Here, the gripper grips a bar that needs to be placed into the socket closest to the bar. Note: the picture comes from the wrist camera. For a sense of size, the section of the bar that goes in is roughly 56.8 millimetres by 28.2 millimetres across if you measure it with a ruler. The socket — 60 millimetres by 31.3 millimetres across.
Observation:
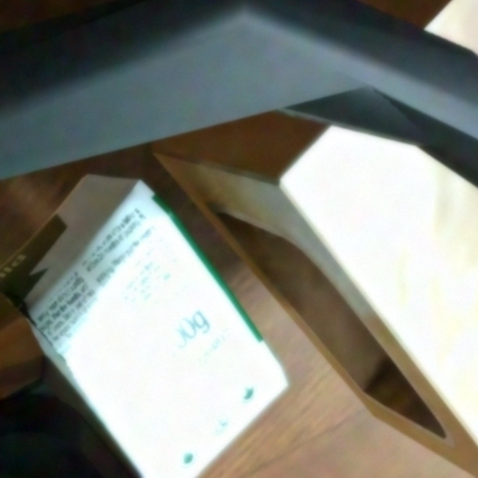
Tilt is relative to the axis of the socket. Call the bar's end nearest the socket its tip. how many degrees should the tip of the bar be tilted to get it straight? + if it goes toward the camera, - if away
+7.9°

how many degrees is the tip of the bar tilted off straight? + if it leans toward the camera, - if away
-7.9°

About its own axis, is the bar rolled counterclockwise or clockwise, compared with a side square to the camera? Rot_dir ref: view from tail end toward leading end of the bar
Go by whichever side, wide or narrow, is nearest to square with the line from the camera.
clockwise

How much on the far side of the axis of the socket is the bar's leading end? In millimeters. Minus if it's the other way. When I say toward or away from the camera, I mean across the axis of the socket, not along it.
5.4

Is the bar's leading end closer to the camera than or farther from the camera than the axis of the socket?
farther

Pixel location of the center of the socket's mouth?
(337, 330)

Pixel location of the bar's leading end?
(196, 280)

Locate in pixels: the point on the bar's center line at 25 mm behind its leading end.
(109, 368)

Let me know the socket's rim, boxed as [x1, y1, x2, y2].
[215, 213, 445, 438]

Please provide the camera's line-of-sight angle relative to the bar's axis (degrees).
73.7°

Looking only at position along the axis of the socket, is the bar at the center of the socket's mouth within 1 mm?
no

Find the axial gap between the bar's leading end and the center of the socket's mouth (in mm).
10.5 mm

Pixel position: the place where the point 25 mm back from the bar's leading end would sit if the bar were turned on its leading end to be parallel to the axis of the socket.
(110, 371)

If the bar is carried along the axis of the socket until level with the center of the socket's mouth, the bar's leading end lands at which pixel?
(233, 242)

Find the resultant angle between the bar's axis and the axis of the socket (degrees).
8.0°
